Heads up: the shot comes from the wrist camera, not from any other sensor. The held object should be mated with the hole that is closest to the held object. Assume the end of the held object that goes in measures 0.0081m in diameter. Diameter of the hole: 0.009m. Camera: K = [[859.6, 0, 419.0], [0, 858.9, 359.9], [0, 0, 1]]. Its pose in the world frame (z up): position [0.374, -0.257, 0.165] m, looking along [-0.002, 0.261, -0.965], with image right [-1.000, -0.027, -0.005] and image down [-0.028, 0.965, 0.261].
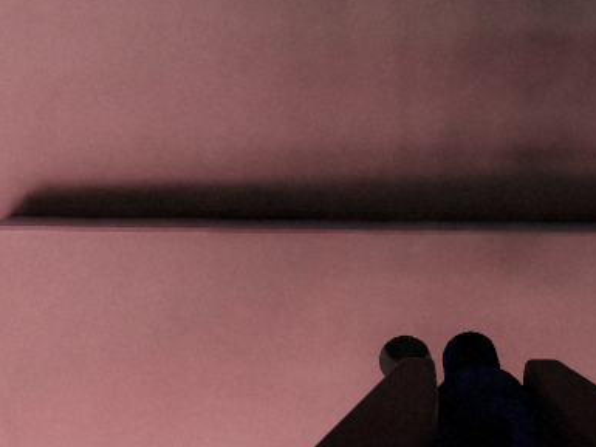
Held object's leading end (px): (469, 356)
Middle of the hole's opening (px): (405, 360)
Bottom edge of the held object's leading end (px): (468, 381)
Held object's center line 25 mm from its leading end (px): (482, 425)
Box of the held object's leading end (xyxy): [441, 329, 496, 381]
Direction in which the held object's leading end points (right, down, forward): [-0.01, -0.34, 0.94]
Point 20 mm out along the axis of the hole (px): (402, 395)
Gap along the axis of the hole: 2.10 cm
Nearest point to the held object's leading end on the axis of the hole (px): (402, 397)

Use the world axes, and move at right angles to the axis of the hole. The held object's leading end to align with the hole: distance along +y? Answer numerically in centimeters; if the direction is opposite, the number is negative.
0.67

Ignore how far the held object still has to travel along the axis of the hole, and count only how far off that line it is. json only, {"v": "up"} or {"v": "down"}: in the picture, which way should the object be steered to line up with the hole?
{"v": "down"}

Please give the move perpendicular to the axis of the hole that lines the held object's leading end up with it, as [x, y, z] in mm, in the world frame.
[9.8, 6.7, 0.0]

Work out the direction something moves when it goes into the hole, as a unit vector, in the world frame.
[0.00, 0.00, -1.00]

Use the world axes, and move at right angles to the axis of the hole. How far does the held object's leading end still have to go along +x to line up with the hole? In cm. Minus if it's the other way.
0.98

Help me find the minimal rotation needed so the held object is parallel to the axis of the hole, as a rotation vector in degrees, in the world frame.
[5, 1, 0]

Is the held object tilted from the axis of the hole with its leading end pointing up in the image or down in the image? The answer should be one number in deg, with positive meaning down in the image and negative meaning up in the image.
-5

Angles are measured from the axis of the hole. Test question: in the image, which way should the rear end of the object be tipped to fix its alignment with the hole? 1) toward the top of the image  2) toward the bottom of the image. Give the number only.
1
